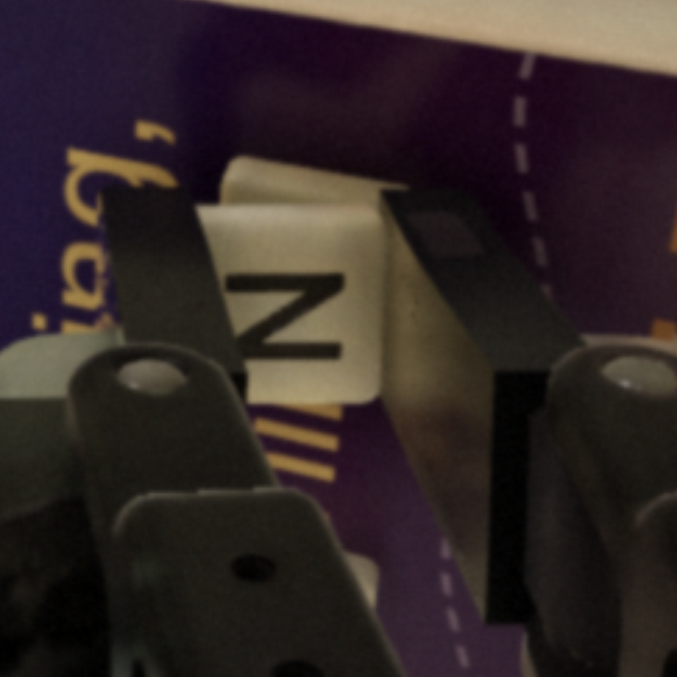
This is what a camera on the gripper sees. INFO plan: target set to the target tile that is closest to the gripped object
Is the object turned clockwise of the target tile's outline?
No.
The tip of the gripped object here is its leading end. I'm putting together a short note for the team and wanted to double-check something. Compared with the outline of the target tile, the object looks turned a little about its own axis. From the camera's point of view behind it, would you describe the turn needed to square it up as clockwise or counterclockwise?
Clockwise
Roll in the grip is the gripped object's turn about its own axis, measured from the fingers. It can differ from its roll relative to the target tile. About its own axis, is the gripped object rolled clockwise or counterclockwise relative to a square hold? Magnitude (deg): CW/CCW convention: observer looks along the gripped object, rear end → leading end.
1° counterclockwise
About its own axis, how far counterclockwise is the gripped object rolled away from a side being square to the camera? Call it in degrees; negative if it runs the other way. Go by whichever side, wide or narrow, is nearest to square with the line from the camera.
-19
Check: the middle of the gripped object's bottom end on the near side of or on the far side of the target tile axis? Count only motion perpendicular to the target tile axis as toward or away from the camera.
near side
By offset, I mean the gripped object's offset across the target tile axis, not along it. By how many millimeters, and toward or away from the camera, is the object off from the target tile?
1 mm toward the camera.
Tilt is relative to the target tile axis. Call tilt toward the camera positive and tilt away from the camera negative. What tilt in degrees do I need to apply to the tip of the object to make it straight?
+14°
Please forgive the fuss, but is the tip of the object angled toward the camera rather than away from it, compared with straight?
No
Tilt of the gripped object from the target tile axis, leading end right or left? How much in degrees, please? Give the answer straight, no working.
17° left
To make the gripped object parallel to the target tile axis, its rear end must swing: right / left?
left
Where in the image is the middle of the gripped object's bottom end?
(276, 295)
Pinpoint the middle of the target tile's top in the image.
(309, 273)
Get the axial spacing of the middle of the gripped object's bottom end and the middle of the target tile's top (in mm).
6
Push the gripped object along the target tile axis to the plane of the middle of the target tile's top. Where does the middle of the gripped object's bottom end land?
(287, 259)
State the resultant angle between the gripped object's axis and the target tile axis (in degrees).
22
